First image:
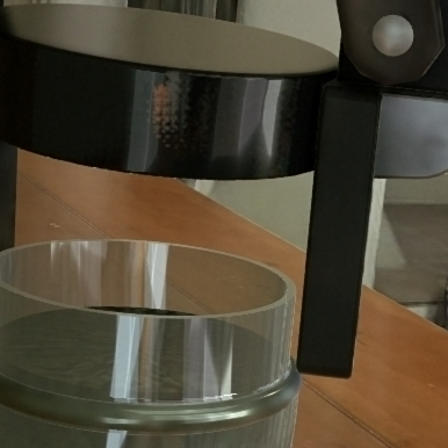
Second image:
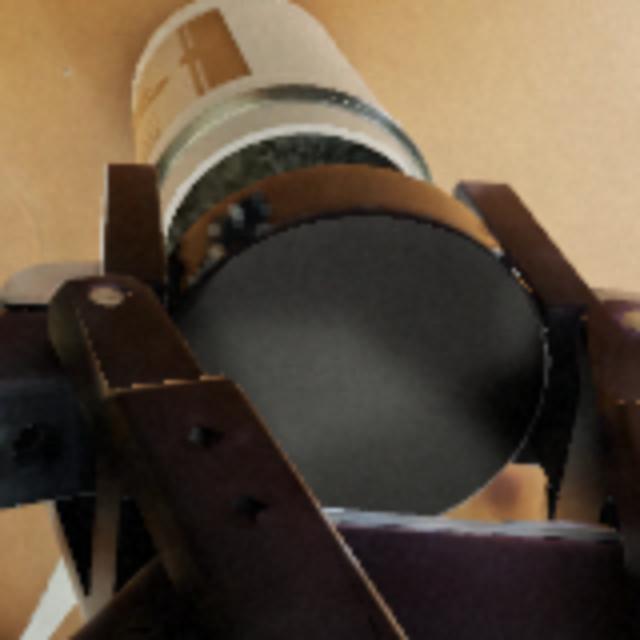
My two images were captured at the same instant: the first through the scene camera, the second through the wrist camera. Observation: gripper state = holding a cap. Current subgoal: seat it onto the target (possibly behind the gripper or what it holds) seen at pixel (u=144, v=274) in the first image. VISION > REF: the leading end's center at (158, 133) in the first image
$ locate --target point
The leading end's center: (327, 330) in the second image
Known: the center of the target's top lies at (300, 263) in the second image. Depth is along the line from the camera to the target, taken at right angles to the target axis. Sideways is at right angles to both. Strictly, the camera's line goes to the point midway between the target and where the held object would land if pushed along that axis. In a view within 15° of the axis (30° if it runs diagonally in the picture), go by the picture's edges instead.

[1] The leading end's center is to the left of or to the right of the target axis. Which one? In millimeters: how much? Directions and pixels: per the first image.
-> 0.5 mm right

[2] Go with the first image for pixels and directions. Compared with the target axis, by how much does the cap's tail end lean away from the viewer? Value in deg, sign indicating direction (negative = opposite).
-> -4

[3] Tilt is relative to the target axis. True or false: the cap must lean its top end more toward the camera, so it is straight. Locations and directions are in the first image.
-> False

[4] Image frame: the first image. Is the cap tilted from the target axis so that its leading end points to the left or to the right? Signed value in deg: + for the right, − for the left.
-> -1
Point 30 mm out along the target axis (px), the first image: (160, 43)
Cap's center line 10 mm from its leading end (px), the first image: (164, 54)
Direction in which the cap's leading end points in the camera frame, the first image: [-0.15, 0.93, 0.34]
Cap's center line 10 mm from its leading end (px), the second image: (344, 376)
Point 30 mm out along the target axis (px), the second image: (339, 371)
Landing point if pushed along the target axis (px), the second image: (304, 267)
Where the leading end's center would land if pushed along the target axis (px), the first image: (148, 276)
